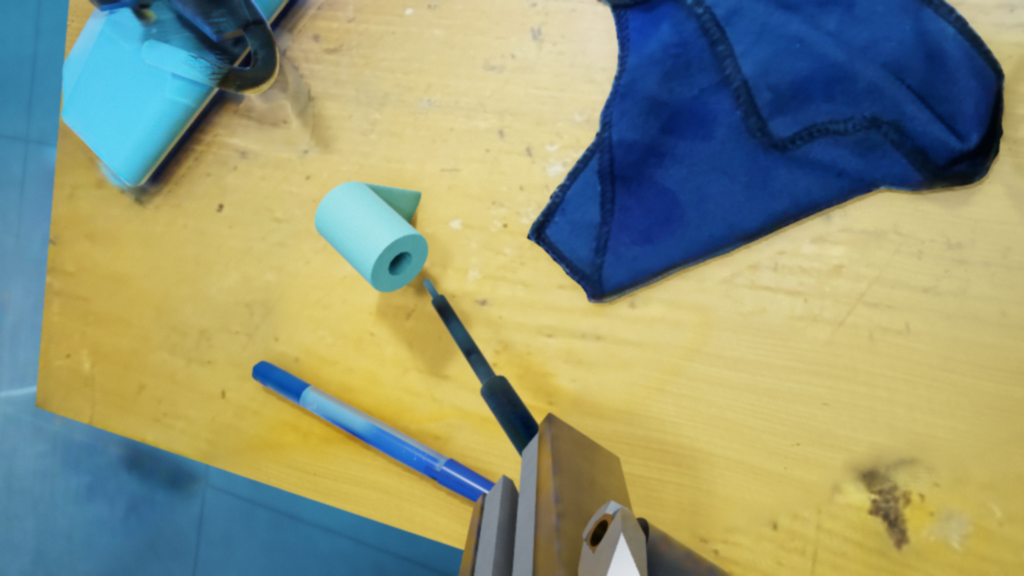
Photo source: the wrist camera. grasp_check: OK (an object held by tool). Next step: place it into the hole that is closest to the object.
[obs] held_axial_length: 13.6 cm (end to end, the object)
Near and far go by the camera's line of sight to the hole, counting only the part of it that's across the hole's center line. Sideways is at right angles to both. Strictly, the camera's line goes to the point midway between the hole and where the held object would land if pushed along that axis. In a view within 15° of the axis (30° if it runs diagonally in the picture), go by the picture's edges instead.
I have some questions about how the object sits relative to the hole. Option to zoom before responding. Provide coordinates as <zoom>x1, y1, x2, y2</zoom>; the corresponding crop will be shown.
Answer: <zoom>320, 180, 490, 350</zoom>
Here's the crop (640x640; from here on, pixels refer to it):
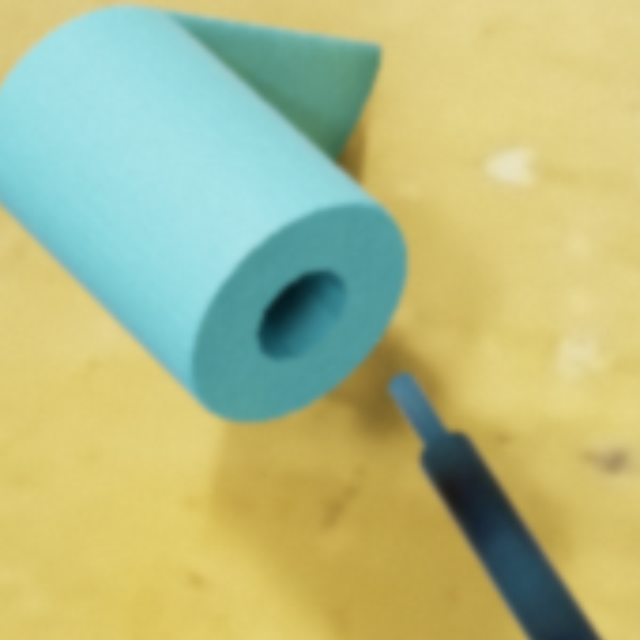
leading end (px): (401, 384)
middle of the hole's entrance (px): (302, 315)
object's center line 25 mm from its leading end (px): (530, 579)
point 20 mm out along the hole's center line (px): (444, 449)
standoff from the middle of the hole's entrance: 16.2 mm
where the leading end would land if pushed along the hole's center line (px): (286, 275)
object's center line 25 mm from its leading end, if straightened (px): (595, 566)

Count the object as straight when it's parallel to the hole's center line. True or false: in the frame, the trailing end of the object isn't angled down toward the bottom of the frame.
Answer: False

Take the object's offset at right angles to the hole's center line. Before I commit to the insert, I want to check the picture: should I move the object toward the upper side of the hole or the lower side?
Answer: Move it toward the lower side in the picture.

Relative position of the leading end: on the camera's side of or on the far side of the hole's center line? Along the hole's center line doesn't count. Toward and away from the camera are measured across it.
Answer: camera's side

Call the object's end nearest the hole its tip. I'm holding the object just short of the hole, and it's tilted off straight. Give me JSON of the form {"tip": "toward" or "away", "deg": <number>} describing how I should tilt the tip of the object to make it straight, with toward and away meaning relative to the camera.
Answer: {"tip": "toward", "deg": 10.9}

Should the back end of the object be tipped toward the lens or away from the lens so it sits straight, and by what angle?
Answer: Away from the lens, 10.9°
